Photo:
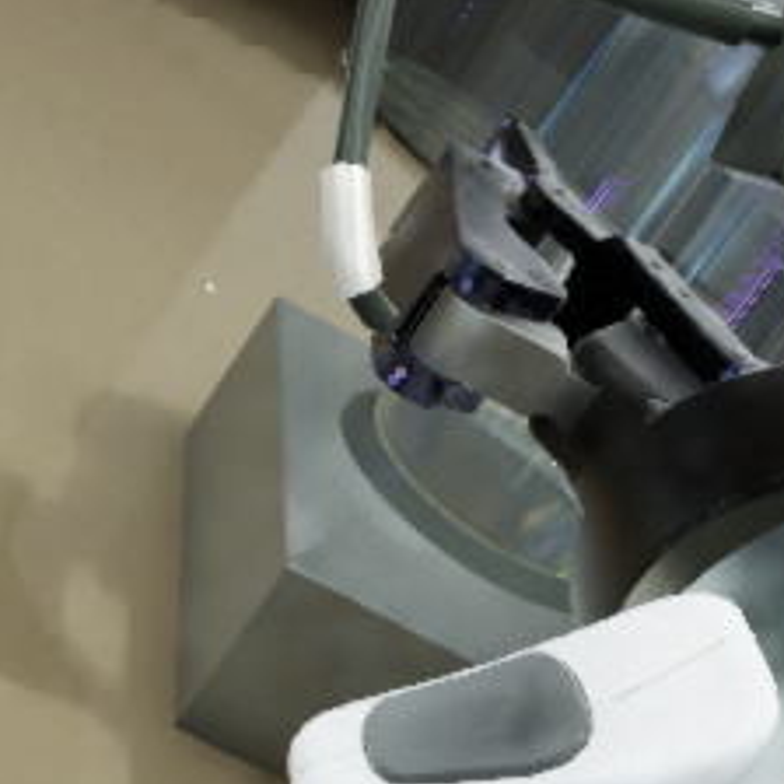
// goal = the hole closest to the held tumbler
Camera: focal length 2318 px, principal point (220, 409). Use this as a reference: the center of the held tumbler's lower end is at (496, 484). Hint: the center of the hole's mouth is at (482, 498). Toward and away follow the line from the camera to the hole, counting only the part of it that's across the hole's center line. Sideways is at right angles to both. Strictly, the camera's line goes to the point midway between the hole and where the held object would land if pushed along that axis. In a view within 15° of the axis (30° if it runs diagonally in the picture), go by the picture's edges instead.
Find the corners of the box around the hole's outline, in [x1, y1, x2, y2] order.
[339, 390, 621, 614]

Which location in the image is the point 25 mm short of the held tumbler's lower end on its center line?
(560, 396)

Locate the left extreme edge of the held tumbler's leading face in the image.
(378, 399)

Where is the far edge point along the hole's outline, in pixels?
(517, 451)

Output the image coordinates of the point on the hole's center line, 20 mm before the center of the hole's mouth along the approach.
(534, 428)

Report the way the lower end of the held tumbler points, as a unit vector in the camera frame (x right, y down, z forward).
[-0.50, 0.76, 0.41]

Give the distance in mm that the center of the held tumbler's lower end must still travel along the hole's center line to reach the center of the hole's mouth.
2 mm

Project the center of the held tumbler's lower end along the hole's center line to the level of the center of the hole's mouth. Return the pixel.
(490, 492)

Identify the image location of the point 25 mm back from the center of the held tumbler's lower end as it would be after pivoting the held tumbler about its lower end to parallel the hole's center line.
(561, 397)

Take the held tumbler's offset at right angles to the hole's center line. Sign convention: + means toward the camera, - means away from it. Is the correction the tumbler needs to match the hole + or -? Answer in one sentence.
The correction is +.

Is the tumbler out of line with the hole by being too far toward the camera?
No

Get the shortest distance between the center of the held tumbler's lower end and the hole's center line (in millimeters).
6
